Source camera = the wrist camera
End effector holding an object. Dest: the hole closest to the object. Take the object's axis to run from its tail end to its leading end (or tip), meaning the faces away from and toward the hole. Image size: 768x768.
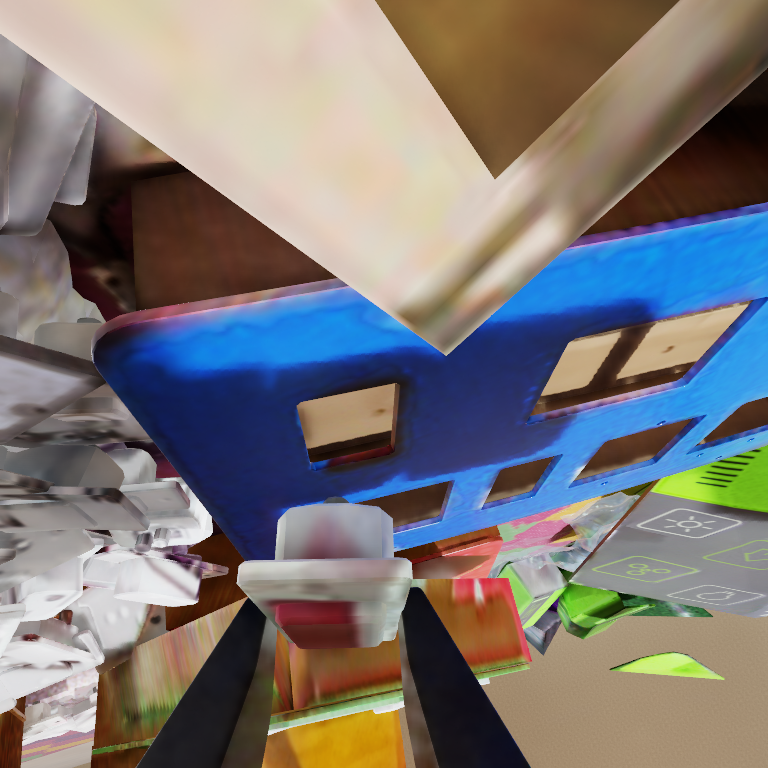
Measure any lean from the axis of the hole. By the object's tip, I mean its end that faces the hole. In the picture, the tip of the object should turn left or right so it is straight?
left
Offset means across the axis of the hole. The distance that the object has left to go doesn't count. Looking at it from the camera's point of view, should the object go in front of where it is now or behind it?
behind
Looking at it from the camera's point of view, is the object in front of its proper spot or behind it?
front
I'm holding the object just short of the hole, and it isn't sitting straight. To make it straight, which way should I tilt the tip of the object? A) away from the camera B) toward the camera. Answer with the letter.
B
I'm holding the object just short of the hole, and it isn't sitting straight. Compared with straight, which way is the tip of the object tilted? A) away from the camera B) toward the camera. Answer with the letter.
A
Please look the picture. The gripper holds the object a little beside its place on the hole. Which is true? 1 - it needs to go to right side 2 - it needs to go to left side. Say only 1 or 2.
1
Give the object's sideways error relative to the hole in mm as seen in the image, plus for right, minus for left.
-6 mm
